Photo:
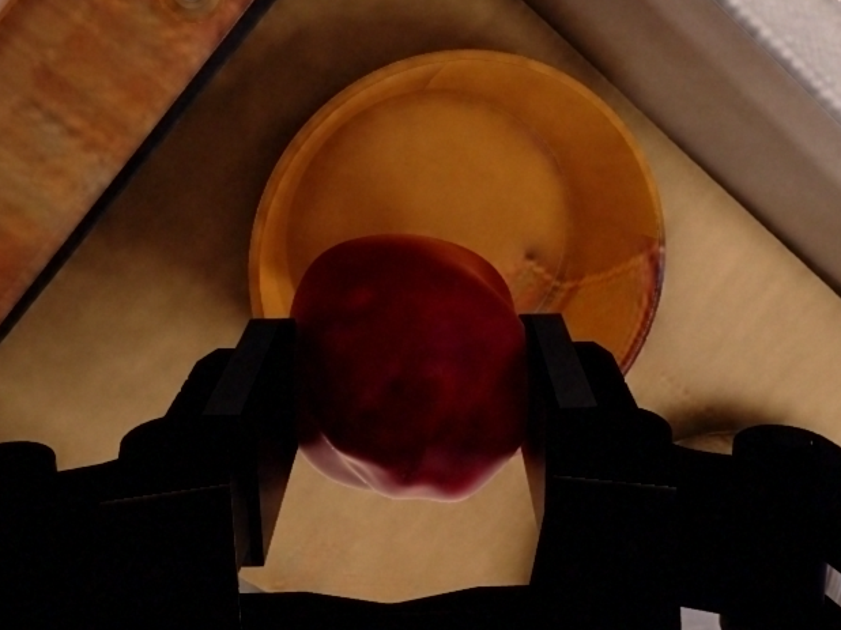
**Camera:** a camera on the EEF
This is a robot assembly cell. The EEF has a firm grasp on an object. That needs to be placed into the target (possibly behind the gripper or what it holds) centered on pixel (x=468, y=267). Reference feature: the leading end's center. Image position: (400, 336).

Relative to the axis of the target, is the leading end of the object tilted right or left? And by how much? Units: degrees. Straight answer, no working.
Right, 4°
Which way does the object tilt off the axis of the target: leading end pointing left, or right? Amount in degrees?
Right, 4°
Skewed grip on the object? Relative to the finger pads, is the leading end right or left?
Left
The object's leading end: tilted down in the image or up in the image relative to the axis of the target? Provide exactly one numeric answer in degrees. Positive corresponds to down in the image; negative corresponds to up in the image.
-3
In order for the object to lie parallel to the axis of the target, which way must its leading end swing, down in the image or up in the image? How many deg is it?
Down, 3°
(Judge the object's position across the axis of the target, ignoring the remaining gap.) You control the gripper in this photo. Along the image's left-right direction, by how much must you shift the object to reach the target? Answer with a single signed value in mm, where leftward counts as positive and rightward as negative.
-14.8 mm
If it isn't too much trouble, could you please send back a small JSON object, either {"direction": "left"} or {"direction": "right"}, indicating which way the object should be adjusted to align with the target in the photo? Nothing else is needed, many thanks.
{"direction": "right"}
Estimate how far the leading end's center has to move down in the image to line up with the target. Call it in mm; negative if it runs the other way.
-10.3
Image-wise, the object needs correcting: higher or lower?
Higher
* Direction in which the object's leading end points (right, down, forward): [-0.18, -0.24, 0.96]
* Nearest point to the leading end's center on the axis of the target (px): (478, 276)
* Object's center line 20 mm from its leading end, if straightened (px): (424, 371)
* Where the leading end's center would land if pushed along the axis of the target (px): (393, 324)
